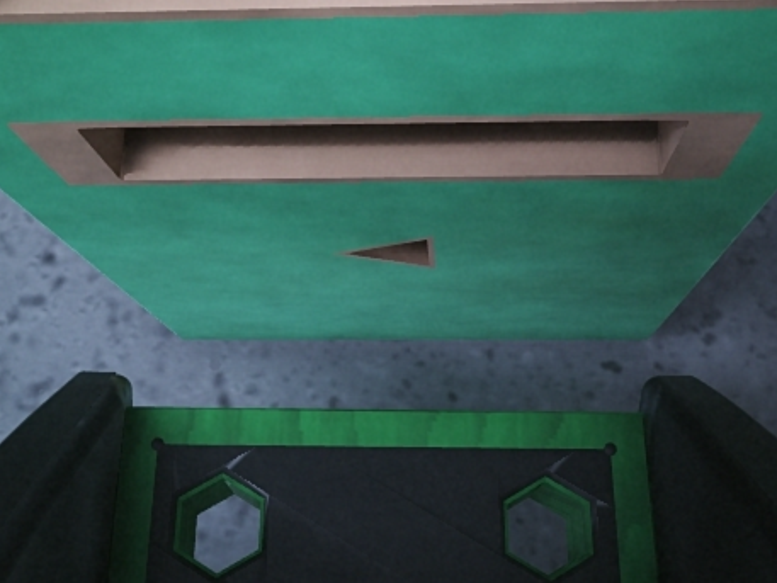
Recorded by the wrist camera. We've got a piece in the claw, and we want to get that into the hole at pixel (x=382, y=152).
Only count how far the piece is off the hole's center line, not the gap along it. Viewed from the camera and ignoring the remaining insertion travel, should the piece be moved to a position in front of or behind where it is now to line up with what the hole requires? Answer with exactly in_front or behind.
in_front

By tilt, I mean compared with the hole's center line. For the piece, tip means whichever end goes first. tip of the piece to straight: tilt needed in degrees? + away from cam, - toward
-4.8°

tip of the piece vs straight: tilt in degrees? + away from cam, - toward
+4.8°

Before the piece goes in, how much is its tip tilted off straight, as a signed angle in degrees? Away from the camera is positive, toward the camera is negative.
+4.8°
